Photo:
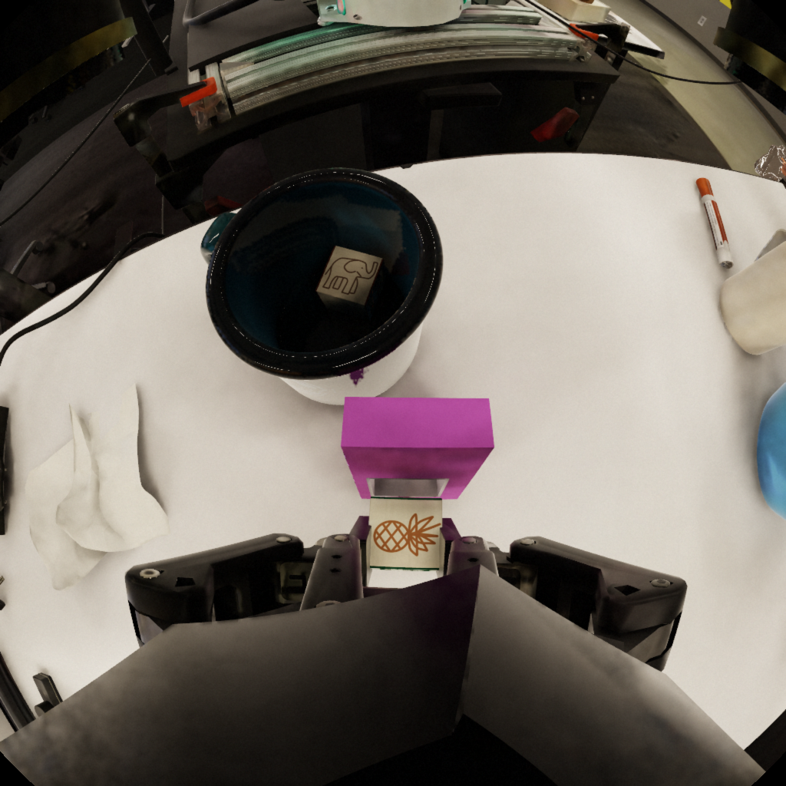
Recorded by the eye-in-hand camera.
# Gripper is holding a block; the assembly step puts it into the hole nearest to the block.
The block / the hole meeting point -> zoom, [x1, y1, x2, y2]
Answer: [350, 450, 520, 620]
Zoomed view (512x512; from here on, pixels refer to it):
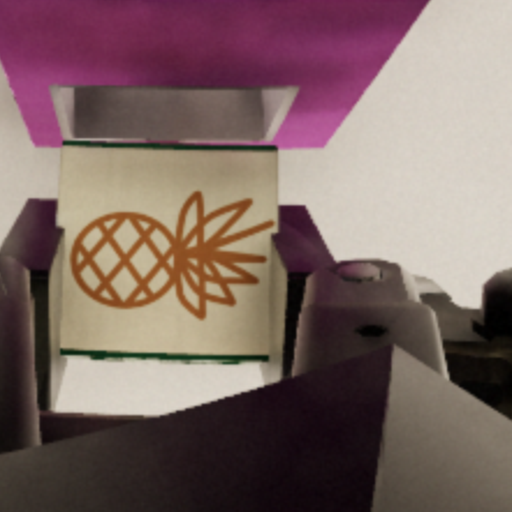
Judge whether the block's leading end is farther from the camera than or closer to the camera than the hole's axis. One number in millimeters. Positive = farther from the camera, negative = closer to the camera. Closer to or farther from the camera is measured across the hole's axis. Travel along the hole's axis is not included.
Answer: -12.2
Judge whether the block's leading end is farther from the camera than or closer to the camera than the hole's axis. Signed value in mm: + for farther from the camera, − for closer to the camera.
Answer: -12.2
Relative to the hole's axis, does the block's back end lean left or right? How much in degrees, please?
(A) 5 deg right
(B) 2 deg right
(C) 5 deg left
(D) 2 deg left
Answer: D
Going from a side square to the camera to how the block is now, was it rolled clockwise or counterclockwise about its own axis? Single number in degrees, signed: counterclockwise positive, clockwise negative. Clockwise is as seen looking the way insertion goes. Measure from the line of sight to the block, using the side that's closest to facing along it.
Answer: 1
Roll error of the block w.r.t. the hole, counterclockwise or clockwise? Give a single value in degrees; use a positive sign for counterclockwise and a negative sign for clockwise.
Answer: 2
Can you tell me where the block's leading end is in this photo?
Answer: [170, 164]
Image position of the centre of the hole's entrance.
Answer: [171, 116]
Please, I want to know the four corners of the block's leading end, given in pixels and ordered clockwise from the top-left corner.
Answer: [60, 139], [279, 144], [263, 183], [79, 178]
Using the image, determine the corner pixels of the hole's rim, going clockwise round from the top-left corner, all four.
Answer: [59, 87], [288, 89], [263, 139], [71, 138]
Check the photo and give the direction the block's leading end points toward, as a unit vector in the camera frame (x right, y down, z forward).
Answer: [0.04, -0.88, 0.48]
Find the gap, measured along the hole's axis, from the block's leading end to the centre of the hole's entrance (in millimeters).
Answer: 10.4
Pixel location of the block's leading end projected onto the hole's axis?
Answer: [170, 179]
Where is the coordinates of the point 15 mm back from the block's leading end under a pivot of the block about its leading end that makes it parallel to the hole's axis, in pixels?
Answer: [170, 263]
